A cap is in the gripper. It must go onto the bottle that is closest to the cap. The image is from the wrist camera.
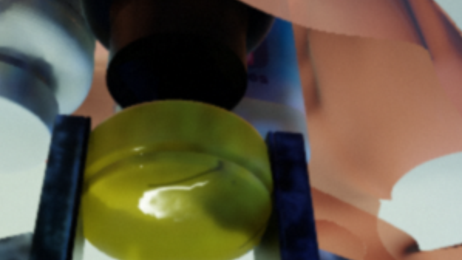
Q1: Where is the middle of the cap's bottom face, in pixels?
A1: (174, 165)
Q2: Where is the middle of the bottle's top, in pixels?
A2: (176, 83)
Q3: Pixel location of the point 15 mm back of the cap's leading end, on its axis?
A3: (174, 225)
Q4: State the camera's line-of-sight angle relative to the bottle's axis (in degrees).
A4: 49 degrees
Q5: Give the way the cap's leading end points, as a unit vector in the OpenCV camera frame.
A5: [0.02, -0.73, 0.68]
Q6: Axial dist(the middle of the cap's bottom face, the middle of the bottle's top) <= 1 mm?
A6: no
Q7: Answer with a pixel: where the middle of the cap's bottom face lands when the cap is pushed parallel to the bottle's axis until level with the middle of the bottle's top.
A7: (176, 102)
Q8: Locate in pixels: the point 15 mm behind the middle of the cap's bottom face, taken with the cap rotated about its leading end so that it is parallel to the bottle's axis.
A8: (172, 228)
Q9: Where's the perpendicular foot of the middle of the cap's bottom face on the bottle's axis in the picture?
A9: (174, 147)
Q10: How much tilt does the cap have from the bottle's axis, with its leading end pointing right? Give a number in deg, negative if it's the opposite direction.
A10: -1
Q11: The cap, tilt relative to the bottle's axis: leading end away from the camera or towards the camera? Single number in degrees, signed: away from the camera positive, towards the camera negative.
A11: 5
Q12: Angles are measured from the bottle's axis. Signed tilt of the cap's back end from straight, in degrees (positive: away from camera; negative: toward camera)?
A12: -5°
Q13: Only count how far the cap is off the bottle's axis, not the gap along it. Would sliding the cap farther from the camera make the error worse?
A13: Yes
